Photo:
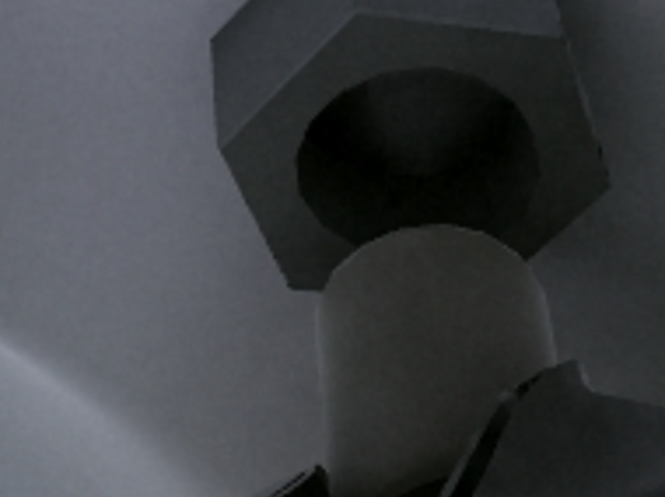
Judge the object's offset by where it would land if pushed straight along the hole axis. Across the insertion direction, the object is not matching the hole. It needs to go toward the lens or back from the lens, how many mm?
Toward the lens, 12.2 mm.
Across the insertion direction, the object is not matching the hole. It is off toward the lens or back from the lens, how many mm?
Back from the lens, 12.2 mm.
